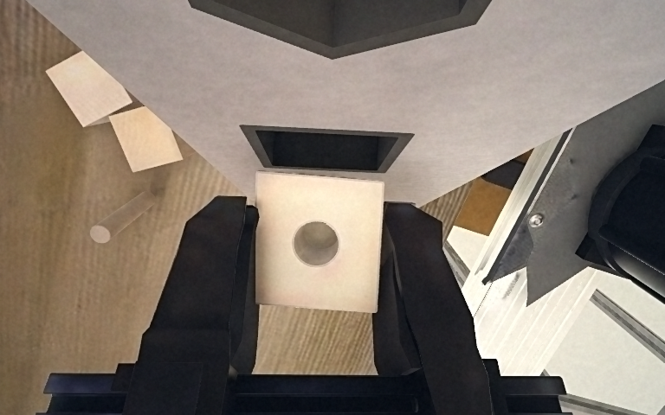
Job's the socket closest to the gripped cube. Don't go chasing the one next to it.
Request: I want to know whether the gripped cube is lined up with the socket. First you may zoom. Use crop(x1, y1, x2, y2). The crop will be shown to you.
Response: crop(180, 110, 440, 370)
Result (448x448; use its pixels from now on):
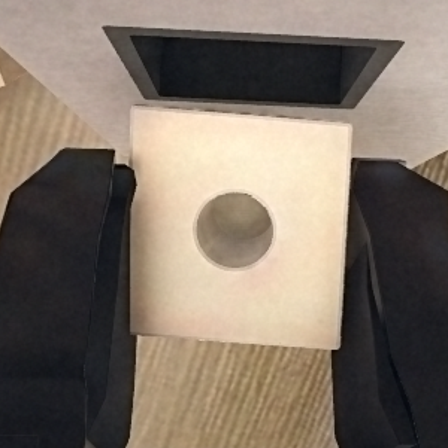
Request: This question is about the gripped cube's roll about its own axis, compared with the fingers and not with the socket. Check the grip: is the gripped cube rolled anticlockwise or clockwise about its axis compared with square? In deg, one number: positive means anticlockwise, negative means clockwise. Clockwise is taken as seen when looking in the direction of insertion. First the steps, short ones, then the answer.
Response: Across its leading end, its midline runs from (153, 105) to (344, 116)
Square in the fingers, that would run from (151, 105) to (343, 116)
So it's rolled about 6° anticlockwise
Answer: 6
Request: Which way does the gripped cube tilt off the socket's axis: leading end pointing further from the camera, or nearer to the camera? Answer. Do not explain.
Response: Nearer
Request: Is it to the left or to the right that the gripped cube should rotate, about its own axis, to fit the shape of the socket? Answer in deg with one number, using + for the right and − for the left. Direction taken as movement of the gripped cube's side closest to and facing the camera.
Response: 4
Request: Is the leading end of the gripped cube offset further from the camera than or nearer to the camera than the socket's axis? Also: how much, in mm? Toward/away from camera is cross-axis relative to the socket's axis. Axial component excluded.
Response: 0.2 mm nearer
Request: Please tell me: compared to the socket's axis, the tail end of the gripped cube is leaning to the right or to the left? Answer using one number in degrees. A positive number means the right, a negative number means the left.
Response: -1
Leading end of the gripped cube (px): (248, 110)
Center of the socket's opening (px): (251, 75)
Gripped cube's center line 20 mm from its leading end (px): (240, 243)
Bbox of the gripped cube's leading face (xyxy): [129, 103, 354, 117]
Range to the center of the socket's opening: 9.8 cm
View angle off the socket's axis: 74°
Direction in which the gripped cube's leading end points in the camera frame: [0.06, -0.99, -0.09]
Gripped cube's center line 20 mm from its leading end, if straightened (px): (242, 246)
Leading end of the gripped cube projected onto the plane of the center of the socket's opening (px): (249, 75)
